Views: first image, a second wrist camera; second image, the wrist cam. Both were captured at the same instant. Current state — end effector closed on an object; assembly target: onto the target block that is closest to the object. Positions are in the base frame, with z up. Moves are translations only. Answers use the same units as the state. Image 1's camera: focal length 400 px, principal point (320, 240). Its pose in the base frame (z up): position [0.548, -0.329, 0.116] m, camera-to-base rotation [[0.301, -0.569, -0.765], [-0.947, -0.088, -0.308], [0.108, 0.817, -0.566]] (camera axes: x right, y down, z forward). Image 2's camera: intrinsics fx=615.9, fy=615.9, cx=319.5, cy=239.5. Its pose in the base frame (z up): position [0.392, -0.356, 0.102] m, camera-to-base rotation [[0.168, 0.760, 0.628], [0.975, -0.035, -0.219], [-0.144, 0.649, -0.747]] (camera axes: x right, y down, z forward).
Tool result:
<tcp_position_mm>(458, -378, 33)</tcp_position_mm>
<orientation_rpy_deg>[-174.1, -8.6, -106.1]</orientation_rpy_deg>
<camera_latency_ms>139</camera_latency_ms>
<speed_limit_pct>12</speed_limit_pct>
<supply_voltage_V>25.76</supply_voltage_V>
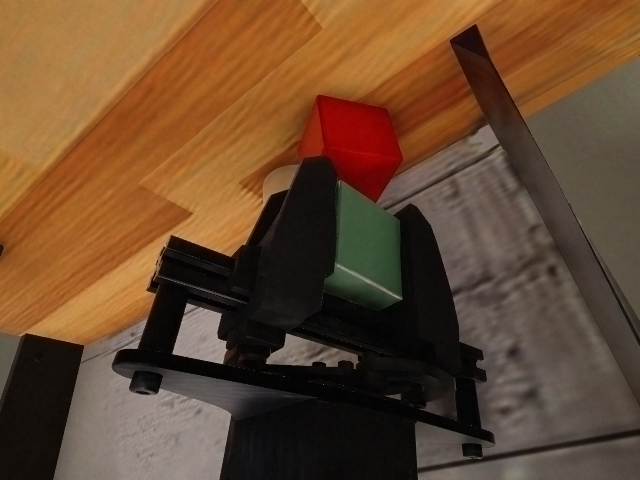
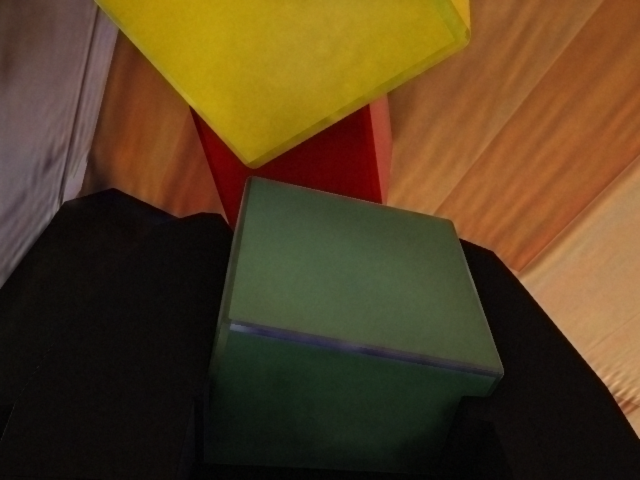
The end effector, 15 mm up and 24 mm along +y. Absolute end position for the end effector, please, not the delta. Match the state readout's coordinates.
(458, -354, 48)
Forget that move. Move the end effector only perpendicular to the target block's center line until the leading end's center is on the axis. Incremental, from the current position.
(-4, -9, 0)
